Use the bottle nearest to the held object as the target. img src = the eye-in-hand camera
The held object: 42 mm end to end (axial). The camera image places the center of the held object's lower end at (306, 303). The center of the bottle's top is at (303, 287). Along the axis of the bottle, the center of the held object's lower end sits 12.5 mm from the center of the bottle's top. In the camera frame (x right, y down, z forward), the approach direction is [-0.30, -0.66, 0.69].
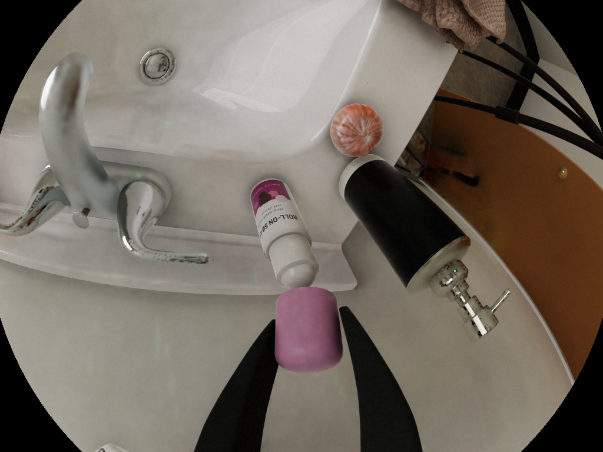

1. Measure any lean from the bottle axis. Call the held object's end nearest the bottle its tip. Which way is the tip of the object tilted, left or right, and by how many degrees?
Right, 14.9 degrees
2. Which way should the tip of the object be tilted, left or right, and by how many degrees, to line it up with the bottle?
Left, 14.9 degrees
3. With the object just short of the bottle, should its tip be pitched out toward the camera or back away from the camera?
Out toward the camera
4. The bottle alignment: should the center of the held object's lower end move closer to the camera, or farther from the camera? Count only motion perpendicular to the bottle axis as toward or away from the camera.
Farther
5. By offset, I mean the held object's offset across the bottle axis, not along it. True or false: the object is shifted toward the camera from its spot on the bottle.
True
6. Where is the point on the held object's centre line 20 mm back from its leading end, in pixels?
(307, 333)
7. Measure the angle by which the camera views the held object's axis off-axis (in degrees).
60.0
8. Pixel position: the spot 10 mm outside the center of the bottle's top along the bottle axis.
(308, 300)
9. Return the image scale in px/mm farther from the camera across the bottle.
0.7
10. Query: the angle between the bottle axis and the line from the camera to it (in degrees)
61.7
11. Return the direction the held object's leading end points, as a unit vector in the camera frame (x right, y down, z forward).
[-0.03, -0.64, 0.77]
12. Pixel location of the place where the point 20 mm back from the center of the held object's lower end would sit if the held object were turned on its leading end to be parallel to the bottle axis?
(317, 332)
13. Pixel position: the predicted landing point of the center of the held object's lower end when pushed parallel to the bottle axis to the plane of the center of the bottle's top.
(300, 286)
